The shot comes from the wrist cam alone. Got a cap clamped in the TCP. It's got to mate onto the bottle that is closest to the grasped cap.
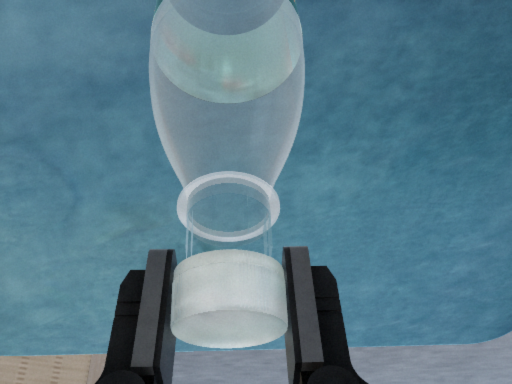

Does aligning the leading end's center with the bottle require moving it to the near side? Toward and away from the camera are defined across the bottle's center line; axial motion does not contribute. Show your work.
Leading end at (229, 273), bottle at (228, 256)
Gap along the axis ≈ 4.5 mm
Pushed straight on, it lands at (228, 260)
Its miss has a component of 3.7 px to the far side
Scale that way ≈ 2.08 px/mm
Offset = 3.7 / 2.08 = 1.8 mm
Answer: yes

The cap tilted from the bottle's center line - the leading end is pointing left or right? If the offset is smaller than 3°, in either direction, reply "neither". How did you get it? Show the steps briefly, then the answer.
Leading end at (229, 273)
10 mm back along its center line: (229, 307)
If it were straight, that would be at (229, 304)
The difference has a component of 0.2 px right
At about 3.73 px/mm, that's 0.2 / 3.73 = 0.1 mm
Its back end leans asin(0.1 / 10) = 1° that way, so its leading end points left
Answer: neither

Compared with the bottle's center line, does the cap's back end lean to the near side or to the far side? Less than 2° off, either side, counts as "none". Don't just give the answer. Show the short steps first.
If it were straight, the cap would be seen about 56° from end-on
It's seen about 66° from end-on
Its back end leans 66 - 56 = 10° to the far side, so its leading end points to the near side
Answer: far side
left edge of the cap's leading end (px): (173, 274)
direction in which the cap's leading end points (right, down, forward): [-0.03, -0.84, 0.53]
